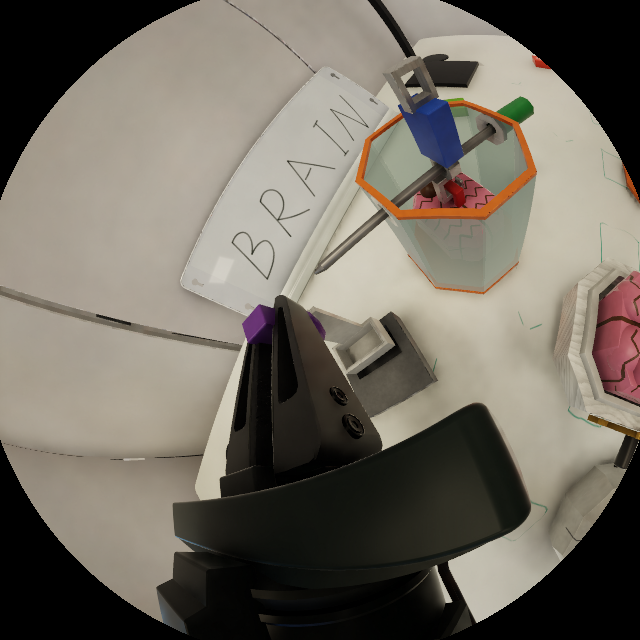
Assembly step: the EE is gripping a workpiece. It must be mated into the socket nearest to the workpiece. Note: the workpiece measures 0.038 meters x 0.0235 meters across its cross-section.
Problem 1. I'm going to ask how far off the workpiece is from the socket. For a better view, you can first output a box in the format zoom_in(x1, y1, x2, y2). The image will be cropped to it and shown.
zoom_in(180, 220, 400, 440)
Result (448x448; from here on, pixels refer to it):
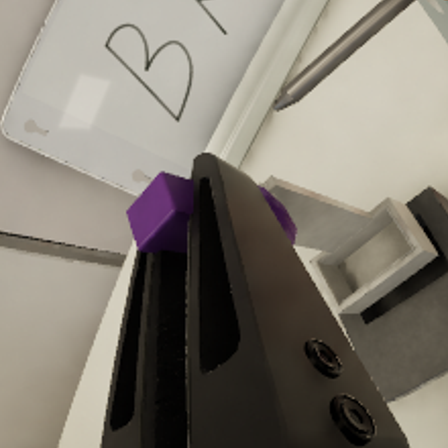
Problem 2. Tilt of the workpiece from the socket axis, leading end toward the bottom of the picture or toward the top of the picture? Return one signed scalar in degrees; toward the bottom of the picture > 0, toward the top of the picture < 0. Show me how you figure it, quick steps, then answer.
Leading end at [382, 260]
50 mm back along its center line: [307, 245]
If it were straight, that would be at [308, 240]
The difference has a component of 4.1 px toward the bottom of the picture
At about 3.53 px/mm, that's 4.1 / 3.53 = 1.2 mm
Its tail end leans asin(1.2 / 50) = 1° that way, so its leading end points toward the top of the picture
Final answer: -1
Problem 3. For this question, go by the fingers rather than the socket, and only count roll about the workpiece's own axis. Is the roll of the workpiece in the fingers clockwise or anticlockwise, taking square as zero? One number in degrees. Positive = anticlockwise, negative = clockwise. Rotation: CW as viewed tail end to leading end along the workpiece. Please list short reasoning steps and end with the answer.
Across its leading end, its midline runs from [345, 288] to [422, 229]
Square in the fingers, that would run from [344, 287] to [422, 229]
So it's rolled about 1° anticlockwise
Final answer: 1
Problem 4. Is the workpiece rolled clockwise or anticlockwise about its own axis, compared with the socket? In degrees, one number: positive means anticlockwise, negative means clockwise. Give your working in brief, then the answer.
Across its leading end, its midline runs from [345, 288] to [422, 229]
Matched to the socket, that would run from [344, 287] to [423, 230]
So it's rolled about 2° anticlockwise
Final answer: 2
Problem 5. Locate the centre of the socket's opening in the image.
[392, 269]
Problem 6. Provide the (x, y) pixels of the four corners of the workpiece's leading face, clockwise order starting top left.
[331, 264], [405, 204], [439, 254], [359, 313]
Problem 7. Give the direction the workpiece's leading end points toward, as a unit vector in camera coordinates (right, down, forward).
[0.60, 0.18, 0.78]
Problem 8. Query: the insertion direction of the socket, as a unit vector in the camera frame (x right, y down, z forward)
[0.59, 0.21, 0.78]
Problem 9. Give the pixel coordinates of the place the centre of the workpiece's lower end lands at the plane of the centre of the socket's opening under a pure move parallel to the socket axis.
[389, 262]
